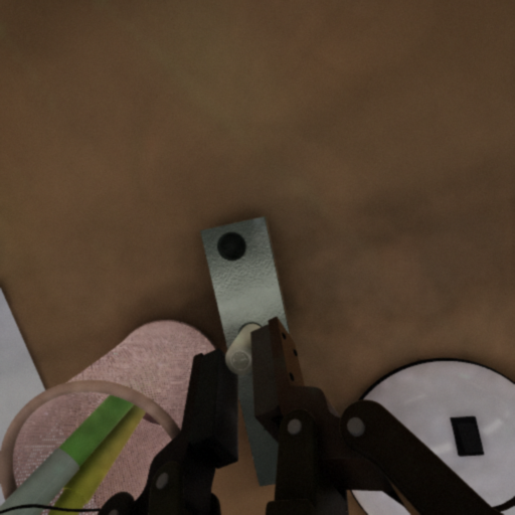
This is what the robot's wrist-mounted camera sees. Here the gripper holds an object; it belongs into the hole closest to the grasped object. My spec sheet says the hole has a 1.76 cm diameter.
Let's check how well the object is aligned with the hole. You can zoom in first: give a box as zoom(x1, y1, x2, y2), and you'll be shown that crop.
zoom(200, 280, 310, 390)
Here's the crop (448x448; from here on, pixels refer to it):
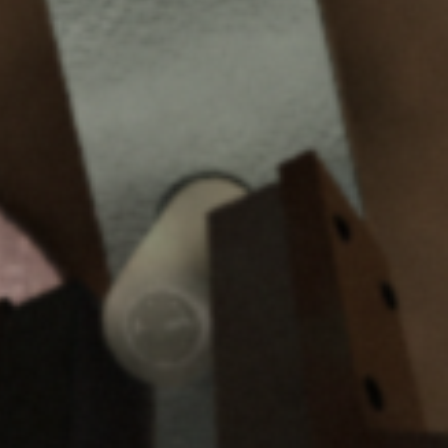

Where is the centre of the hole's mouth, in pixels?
x=210, y=227

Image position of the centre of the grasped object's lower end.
x=215, y=228

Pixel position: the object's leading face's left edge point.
x=165, y=216

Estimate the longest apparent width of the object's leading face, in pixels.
105

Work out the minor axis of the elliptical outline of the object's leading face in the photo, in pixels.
100

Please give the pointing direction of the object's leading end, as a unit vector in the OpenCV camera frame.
[0.14, -0.04, 0.99]

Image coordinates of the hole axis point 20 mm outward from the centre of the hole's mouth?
x=199, y=278

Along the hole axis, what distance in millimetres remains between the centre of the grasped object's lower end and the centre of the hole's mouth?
9 mm

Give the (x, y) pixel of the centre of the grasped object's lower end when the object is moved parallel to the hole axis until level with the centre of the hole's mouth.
x=219, y=208

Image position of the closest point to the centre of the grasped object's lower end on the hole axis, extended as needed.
x=205, y=248

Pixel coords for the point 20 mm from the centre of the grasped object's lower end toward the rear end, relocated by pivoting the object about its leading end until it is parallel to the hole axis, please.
x=204, y=282

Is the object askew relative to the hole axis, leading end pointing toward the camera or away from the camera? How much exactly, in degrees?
2.4 degrees away

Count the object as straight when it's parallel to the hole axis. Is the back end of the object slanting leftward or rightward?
It slants leftward.

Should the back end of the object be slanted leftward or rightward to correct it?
It should be slanted rightward.

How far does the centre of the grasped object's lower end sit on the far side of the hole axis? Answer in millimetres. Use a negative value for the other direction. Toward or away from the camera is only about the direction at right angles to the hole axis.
-3

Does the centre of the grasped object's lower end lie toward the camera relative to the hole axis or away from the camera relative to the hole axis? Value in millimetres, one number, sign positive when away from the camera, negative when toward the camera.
-3

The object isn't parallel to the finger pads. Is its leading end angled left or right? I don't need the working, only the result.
left
